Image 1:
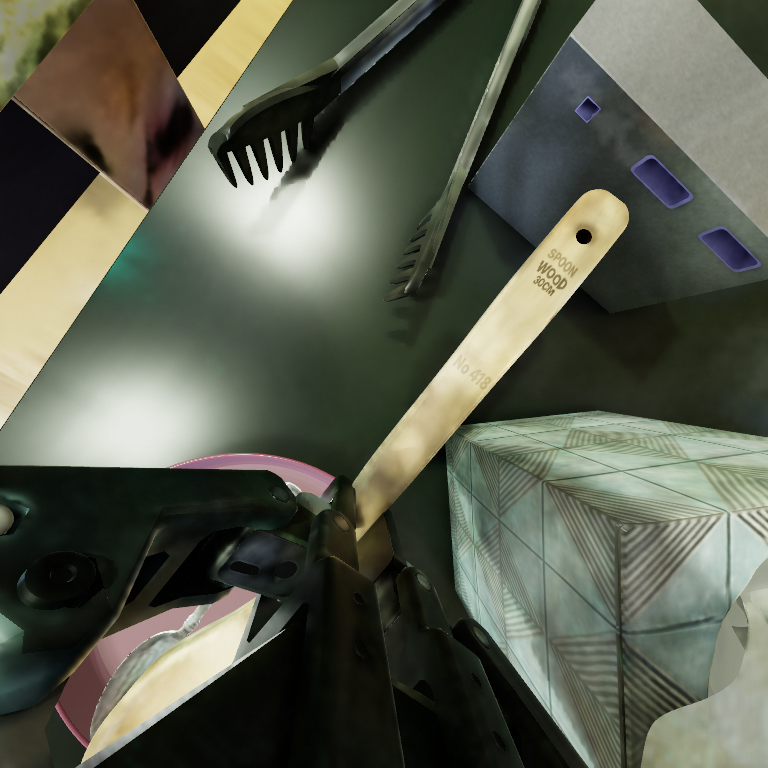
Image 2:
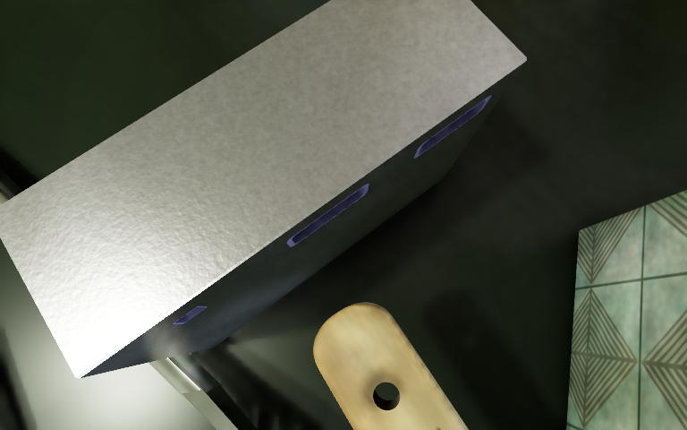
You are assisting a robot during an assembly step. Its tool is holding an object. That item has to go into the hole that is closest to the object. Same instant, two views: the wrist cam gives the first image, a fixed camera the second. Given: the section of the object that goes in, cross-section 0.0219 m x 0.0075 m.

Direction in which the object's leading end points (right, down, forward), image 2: [-0.55, -0.81, 0.19]
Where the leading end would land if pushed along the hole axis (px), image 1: (640, 160)
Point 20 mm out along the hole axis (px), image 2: (375, 277)
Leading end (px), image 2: (337, 312)
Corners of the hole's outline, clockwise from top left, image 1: (631, 170), (652, 156), (691, 195), (669, 207)
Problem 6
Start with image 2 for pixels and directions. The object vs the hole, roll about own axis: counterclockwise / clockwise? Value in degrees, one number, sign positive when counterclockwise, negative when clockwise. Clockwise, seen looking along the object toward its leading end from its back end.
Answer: 10
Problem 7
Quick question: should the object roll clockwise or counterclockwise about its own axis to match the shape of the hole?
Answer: Clockwise
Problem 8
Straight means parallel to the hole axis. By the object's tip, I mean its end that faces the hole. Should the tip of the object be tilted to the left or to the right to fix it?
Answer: The tip should be tilted to the left.
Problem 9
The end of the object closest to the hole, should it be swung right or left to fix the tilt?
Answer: It should be swung left.
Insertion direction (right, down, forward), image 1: [0.59, -0.80, 0.05]
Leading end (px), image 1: (611, 201)
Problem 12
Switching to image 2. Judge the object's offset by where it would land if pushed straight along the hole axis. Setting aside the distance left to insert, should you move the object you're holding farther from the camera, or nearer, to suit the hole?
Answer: Farther
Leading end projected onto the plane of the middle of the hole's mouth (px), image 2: (288, 244)
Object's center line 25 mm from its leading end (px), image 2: (395, 403)
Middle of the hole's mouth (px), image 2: (329, 215)
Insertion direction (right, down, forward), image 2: [-0.60, -0.78, 0.20]
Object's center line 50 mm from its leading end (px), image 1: (534, 295)
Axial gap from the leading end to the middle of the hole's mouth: 21 mm
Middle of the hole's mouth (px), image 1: (661, 182)
